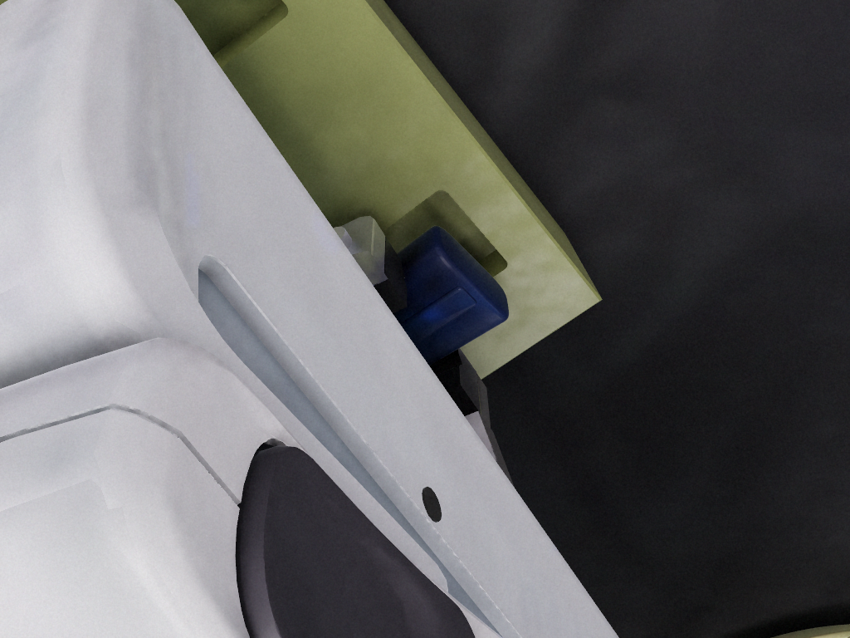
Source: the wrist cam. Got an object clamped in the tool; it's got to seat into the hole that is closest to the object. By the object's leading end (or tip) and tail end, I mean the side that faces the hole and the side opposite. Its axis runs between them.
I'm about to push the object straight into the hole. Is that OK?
No. Swing the object's tail end 13 deg to the right and 5 deg away from the viewer, pivoting on its leading end. Twist it 6 deg clockwise, as seen from its tail end. Then push it straight in.

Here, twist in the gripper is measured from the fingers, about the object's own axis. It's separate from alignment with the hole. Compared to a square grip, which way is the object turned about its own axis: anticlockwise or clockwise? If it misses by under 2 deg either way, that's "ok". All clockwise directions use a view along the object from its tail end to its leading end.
Anticlockwise

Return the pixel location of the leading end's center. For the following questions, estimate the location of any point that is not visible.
(409, 298)

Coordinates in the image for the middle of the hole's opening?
(404, 279)

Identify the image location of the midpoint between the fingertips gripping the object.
(399, 314)

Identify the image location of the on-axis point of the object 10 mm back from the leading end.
(407, 324)

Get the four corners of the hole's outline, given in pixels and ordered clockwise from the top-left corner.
(295, 294), (442, 186), (510, 265), (371, 361)

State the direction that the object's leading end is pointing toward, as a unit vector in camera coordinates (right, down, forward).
[0.03, -0.60, 0.80]

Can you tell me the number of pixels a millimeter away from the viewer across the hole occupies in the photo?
3.4

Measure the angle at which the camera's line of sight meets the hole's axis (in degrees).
38

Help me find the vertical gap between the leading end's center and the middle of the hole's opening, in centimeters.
0.69

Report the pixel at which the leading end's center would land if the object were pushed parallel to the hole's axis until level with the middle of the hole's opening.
(403, 280)

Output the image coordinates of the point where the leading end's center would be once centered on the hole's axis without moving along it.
(410, 297)

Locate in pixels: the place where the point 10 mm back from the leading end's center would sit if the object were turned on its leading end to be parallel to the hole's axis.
(417, 325)

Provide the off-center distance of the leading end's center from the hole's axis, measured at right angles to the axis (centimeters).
0.03
